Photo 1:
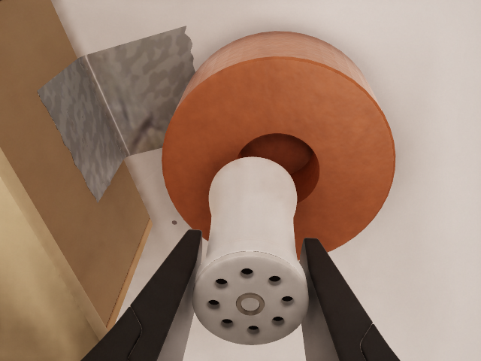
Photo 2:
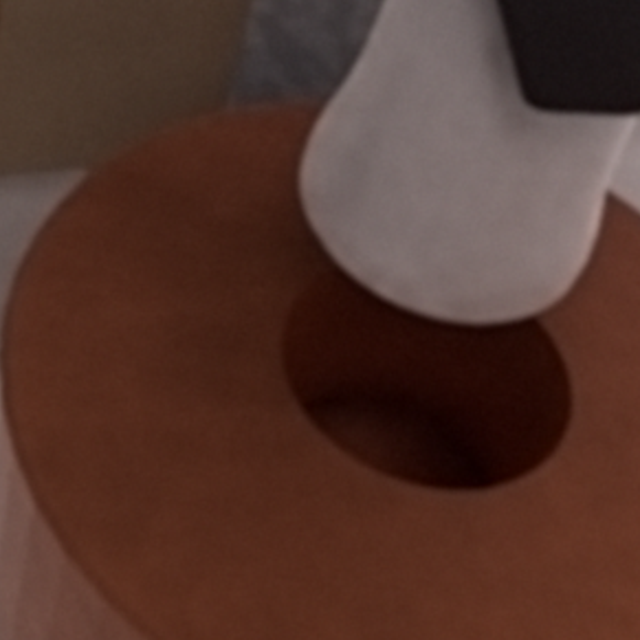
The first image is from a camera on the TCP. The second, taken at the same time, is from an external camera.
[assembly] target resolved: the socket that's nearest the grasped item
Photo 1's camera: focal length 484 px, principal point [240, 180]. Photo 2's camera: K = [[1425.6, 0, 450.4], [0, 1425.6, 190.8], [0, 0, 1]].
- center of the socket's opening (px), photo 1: [276, 172]
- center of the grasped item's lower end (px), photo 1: [252, 194]
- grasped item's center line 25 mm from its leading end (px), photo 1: [251, 234]
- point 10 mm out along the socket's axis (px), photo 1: [276, 186]
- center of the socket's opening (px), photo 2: [429, 364]
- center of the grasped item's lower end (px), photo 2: [439, 216]
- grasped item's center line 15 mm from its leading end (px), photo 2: [488, 109]
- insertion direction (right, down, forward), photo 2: [-0.28, 0.72, 0.63]
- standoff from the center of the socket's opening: 13.5 mm
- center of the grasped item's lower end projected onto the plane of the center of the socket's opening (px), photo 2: [405, 305]
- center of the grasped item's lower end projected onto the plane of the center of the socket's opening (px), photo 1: [254, 175]

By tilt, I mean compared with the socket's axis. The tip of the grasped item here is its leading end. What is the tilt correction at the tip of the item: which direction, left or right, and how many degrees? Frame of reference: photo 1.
Right, 2°

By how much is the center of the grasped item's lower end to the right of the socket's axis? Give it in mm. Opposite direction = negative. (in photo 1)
-8.3

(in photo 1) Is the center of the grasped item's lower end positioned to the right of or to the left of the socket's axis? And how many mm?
8.3 mm left

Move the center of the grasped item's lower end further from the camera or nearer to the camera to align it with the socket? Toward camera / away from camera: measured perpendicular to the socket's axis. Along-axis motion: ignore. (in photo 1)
nearer

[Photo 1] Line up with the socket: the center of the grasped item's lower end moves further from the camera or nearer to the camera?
nearer

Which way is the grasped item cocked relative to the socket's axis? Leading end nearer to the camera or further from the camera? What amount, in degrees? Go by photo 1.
2 deg further

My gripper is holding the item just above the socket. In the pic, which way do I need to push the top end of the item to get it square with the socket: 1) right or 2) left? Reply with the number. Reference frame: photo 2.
2

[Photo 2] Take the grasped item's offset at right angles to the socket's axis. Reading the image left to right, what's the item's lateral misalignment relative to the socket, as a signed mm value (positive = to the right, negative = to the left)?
-4.8 mm

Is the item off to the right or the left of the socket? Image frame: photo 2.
It's off to the left.
